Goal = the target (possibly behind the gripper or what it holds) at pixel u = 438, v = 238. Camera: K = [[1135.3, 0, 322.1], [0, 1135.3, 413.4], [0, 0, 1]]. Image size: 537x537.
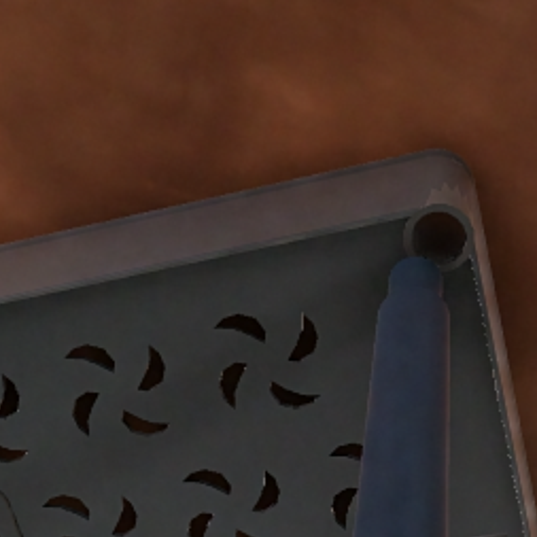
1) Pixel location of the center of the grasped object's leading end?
(415, 280)
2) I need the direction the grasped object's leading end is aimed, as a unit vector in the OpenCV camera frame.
[0.10, -0.56, 0.82]
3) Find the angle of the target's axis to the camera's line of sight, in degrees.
15.0
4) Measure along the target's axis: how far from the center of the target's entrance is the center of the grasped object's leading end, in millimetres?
Hard to tell when looking along the axis: about 0 to 25 mm. A side view would settle it.
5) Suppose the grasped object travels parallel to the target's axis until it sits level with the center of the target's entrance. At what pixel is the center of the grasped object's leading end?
(416, 277)
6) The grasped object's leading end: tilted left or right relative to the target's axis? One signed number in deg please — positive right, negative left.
0.8
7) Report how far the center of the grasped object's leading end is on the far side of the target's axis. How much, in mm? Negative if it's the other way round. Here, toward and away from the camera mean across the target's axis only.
9
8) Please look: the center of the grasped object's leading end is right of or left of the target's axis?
Left
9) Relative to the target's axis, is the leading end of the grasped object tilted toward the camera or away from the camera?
Toward
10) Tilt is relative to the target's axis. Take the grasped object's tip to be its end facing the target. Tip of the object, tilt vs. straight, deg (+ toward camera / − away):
10.4°
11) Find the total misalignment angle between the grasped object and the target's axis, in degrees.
10.4
